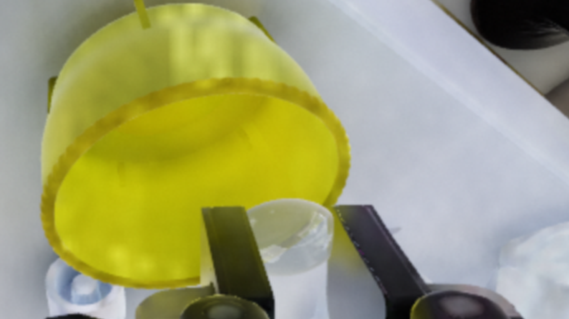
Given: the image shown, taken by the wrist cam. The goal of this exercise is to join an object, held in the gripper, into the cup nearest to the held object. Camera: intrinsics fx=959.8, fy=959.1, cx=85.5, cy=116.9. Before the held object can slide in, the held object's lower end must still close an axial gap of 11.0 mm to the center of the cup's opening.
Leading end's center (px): (282, 225)
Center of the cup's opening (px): (198, 199)
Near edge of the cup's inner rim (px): (162, 107)
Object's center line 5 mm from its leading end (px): (286, 248)
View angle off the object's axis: 56.4 deg
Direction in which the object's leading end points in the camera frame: [0.00, -0.76, 0.65]
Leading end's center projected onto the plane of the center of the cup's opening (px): (264, 178)
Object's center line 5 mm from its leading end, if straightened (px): (290, 247)
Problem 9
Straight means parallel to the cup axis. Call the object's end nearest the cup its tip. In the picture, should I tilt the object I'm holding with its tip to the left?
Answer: Yes
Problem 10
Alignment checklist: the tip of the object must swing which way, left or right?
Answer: left
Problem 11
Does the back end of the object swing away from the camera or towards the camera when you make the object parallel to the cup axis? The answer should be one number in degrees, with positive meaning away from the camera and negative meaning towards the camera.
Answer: -0.3
